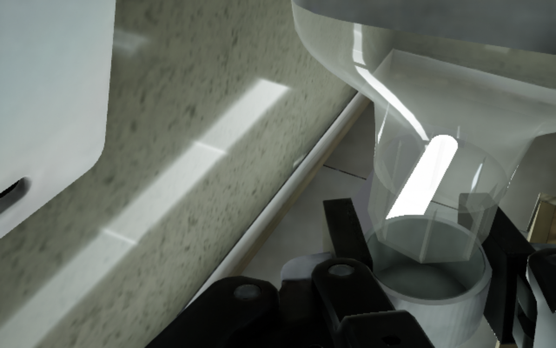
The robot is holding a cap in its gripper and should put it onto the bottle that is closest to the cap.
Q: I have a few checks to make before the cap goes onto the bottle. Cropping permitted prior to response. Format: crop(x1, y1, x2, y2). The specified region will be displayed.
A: crop(326, 118, 556, 348)
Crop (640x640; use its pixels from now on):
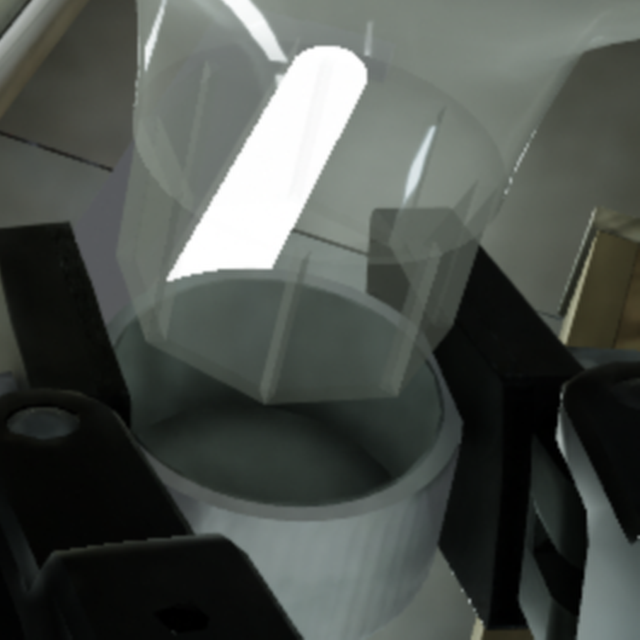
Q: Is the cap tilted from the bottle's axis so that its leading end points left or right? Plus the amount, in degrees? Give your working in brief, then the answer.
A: Leading end at (273, 383)
10 mm back along its center line: (261, 470)
If it were straight, that would be at (252, 468)
The difference has a component of 9.8 px right
At about 12.04 px/mm, that's 9.8 / 12.04 = 0.8 mm
Its tail end leans asin(0.8 / 10) = 5° that way, so its leading end points left
Answer: Left, 5 degrees
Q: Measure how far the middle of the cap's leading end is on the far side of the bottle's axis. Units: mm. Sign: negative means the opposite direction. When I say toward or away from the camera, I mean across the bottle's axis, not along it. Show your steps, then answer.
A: Leading end at (273, 383), bottle at (280, 290)
Gap along the axis ≈ 14.3 mm
Pushed straight on, it lands at (307, 250)
Its miss has a component of 45.0 px farther from the camera
Scale that way ≈ 8.19 px/mm
Offset = 45.0 / 8.19 = 5.5 mm
Answer: 5.5
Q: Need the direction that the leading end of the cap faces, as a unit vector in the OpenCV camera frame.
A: [-0.03, -0.81, -0.59]
